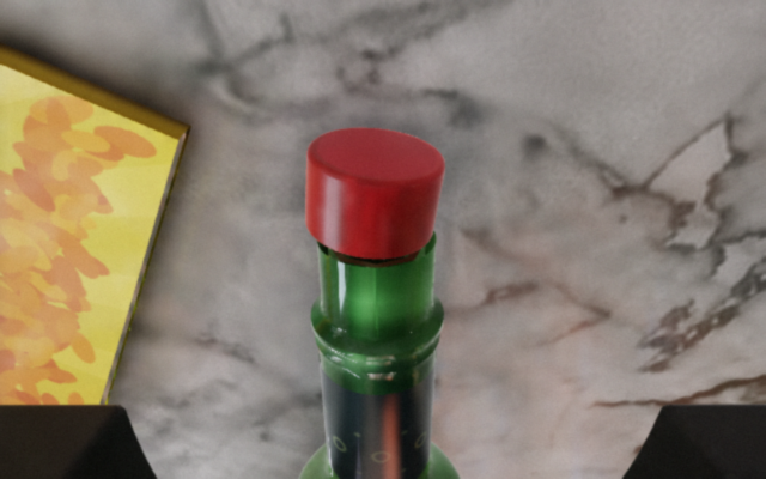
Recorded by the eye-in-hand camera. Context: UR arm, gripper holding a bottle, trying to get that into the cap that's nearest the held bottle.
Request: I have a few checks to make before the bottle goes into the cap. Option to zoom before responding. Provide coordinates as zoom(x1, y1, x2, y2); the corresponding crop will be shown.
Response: zoom(240, 89, 630, 479)
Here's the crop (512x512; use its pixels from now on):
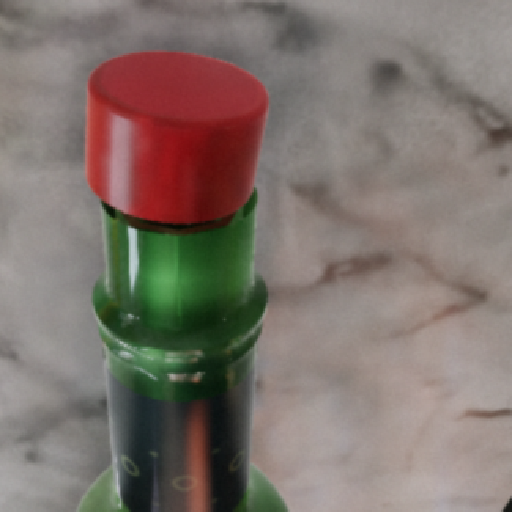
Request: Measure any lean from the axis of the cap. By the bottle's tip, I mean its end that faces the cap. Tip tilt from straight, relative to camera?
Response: 4° away from the camera.
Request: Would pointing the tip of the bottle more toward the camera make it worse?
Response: No
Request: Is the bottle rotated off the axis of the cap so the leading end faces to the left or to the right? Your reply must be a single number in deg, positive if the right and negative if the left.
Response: -6
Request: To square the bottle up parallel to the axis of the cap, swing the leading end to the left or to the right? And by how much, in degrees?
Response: right, 6°
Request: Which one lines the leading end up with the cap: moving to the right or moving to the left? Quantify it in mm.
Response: left, 1.5 mm
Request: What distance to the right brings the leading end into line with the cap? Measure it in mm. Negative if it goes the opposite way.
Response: -1.5
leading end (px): (179, 193)
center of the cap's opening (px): (170, 174)
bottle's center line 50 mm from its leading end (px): (181, 436)
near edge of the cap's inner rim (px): (164, 221)
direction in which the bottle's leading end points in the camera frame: [0.00, -0.88, -0.48]
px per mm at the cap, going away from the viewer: 3.7
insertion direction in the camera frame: [0.10, -0.83, -0.55]
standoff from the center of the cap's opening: 3.2 mm
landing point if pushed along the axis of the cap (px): (181, 174)
